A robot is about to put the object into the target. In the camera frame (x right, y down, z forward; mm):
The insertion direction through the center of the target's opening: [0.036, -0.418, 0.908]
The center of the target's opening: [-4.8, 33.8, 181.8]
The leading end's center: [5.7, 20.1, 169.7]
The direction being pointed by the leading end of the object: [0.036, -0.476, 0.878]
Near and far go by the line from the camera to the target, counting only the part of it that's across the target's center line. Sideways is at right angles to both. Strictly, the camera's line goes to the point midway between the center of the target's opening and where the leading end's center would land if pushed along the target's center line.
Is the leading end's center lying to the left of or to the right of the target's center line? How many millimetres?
Right, 9.8 mm

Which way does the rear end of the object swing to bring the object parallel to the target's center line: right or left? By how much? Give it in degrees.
0°

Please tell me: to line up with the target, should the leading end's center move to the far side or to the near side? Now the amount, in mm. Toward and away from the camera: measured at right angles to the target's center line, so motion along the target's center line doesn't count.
Far side, 18.0 mm

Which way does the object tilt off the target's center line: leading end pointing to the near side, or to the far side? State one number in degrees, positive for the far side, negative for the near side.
-4
